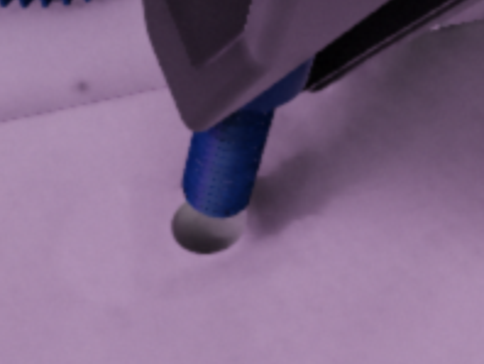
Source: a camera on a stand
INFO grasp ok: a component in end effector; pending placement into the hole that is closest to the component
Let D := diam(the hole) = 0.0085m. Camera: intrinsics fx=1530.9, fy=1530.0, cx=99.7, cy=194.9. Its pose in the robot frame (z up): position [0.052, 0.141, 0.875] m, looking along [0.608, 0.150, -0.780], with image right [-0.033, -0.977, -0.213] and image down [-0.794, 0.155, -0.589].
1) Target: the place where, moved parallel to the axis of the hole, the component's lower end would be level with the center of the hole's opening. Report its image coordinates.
x=227, y=234
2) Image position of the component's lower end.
x=215, y=190
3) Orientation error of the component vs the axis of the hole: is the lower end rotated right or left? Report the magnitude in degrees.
18 degrees left
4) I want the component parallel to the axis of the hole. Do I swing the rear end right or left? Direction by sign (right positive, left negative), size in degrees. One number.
-18
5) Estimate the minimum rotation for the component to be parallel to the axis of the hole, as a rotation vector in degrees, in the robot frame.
[-18, -1, 0]
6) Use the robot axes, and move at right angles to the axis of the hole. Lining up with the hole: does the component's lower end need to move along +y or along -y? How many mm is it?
2.0 mm +y
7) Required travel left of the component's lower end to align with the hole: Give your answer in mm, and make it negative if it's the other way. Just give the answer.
1.7
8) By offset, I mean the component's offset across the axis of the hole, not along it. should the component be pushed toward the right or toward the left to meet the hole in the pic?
toward the left
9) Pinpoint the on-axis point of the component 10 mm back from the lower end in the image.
x=230, y=131
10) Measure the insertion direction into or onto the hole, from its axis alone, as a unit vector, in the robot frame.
[0.00, 0.00, -1.00]
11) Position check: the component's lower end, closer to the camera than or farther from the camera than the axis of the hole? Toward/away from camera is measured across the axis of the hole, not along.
closer
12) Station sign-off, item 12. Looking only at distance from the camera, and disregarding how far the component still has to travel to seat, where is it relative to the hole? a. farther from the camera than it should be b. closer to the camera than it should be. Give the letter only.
b
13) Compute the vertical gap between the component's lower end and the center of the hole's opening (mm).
8.8
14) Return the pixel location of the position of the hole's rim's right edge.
x=244, y=212
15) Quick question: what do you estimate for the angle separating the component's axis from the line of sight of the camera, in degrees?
40
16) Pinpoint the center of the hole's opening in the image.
x=208, y=221
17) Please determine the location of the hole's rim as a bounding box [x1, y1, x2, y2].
[172, 192, 245, 252]
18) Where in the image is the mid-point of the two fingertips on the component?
x=226, y=57
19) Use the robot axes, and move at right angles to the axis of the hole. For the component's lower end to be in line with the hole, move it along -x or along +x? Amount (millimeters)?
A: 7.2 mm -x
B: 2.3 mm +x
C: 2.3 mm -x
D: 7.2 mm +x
B
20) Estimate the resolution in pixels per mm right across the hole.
8.5
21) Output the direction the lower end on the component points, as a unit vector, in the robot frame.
[-0.02, 0.31, -0.95]
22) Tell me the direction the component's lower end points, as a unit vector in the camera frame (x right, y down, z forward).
[-0.10, 0.63, 0.77]
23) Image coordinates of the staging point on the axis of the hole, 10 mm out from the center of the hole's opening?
x=194, y=170
